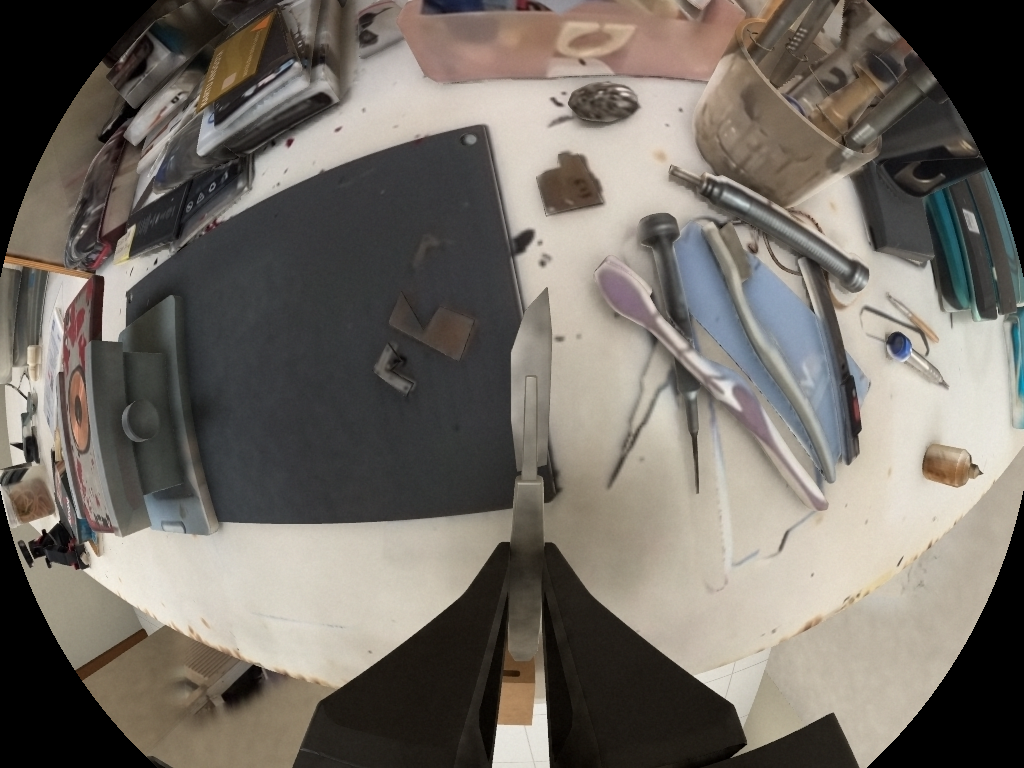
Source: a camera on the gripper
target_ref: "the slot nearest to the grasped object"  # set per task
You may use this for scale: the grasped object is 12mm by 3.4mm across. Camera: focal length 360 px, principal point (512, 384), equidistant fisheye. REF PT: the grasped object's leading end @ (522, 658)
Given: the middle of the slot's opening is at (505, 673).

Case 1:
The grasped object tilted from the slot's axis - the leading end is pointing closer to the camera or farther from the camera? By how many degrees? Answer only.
19° farther

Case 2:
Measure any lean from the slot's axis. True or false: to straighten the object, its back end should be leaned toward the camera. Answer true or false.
false

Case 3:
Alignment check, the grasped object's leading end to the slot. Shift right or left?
Left

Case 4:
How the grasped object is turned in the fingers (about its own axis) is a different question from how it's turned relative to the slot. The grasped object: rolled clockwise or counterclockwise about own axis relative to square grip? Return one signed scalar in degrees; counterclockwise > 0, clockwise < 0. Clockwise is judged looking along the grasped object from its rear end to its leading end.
1

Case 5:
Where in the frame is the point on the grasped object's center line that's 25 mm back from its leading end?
(523, 632)

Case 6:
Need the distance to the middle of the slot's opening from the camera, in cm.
17.8 cm

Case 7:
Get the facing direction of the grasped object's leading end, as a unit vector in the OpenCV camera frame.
[0.00, 0.94, 0.35]

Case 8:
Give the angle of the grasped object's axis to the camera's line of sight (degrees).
26

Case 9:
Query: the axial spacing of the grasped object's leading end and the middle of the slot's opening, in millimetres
10.7

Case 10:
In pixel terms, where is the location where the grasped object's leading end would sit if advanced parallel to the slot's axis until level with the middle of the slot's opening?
(521, 674)

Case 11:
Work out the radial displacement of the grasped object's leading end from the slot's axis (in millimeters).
7.2
